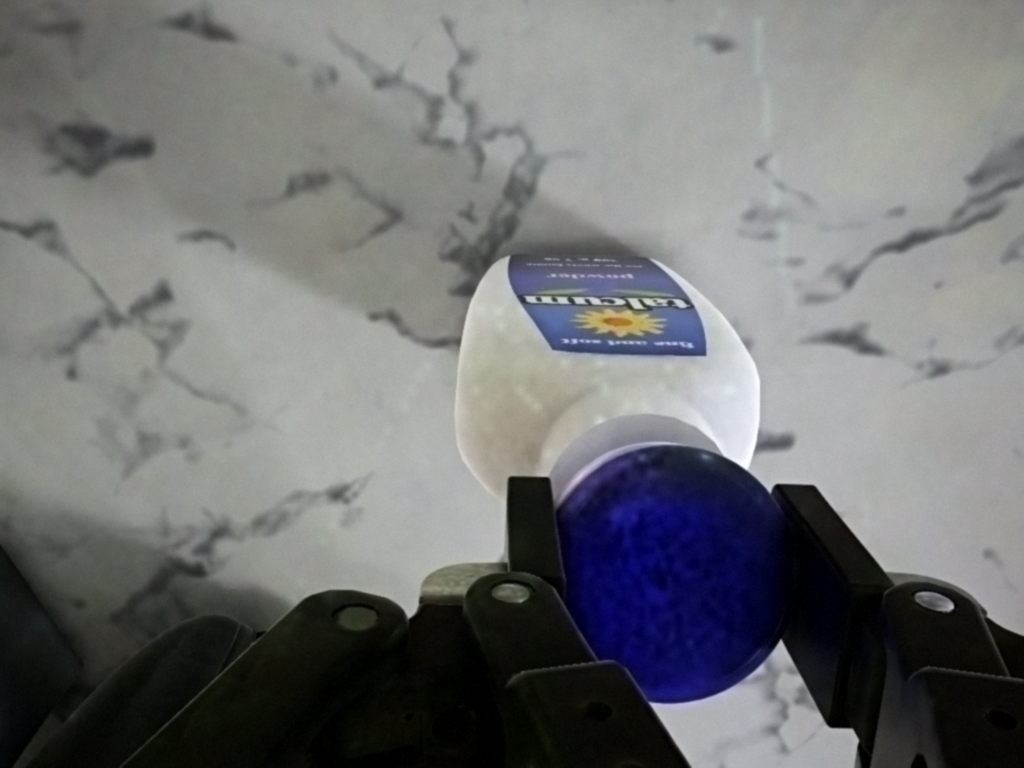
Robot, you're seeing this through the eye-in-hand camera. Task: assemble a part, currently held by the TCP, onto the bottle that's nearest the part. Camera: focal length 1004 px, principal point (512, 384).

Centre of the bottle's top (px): (639, 505)
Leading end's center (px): (655, 560)
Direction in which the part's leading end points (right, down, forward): [-0.04, 0.02, 1.00]
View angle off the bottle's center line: 26°
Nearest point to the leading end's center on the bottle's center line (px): (657, 557)
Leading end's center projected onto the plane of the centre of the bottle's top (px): (637, 507)
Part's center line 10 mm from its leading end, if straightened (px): (665, 590)

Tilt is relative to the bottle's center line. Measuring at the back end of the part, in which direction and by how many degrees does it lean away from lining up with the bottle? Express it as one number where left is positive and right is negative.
-7°

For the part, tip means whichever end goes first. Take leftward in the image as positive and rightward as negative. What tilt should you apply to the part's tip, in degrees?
-7°

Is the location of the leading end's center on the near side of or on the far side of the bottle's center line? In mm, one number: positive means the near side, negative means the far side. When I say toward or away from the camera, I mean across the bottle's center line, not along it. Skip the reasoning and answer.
0

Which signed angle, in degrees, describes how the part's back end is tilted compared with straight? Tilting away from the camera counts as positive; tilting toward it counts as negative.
-18°

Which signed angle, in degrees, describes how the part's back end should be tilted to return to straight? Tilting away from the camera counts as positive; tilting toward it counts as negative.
+18°
